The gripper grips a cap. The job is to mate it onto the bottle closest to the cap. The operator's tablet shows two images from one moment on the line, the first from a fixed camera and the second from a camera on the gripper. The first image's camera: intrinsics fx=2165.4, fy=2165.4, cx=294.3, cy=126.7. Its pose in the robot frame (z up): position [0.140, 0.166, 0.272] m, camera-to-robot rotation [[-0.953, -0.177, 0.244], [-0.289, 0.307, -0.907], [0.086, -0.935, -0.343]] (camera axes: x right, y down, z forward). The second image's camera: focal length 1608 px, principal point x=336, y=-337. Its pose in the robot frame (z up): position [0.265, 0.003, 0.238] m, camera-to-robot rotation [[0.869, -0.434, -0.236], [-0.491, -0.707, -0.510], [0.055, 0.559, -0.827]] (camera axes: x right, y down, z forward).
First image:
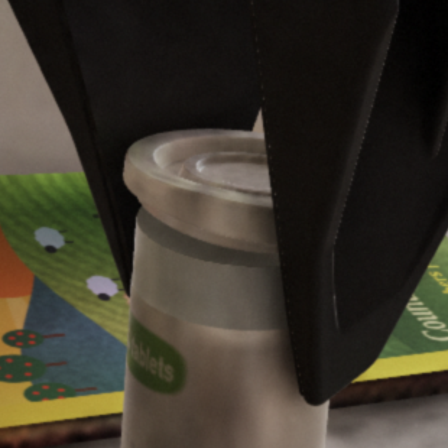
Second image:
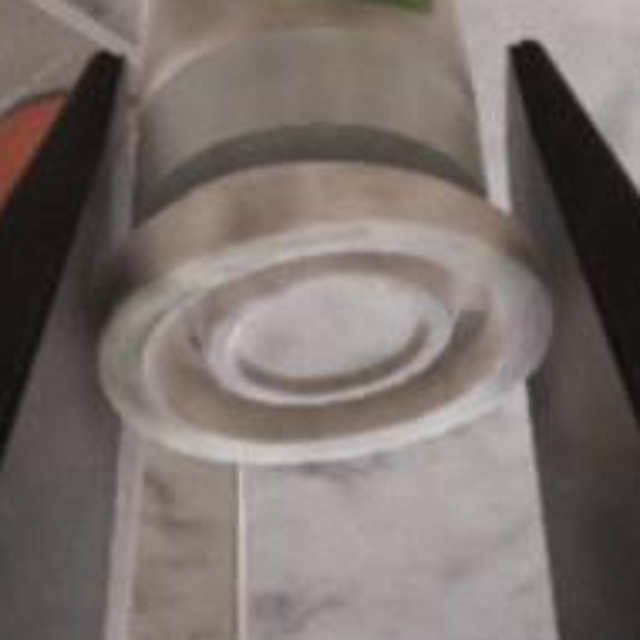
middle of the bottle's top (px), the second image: x=312, y=244
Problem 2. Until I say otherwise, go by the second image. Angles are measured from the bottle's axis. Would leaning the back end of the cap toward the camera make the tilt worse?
No
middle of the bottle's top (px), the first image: x=241, y=223
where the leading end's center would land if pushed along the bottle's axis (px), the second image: x=320, y=261
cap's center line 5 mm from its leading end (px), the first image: x=254, y=176
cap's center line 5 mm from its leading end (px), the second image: x=322, y=333
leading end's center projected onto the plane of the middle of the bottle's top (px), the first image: x=249, y=218
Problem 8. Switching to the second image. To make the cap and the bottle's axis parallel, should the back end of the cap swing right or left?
right
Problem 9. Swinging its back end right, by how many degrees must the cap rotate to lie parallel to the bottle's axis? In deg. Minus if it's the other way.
2
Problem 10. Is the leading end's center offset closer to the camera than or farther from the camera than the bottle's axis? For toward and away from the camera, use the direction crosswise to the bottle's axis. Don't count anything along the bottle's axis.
farther
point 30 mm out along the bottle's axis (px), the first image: x=259, y=9
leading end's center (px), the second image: x=321, y=273
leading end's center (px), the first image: x=250, y=211
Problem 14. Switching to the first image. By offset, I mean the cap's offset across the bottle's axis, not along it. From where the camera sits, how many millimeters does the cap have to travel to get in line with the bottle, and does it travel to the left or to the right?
1.1 mm, to the left
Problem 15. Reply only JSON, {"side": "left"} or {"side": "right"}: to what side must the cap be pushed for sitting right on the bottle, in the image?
{"side": "left"}
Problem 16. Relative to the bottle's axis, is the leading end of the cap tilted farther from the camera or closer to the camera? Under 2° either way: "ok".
ok
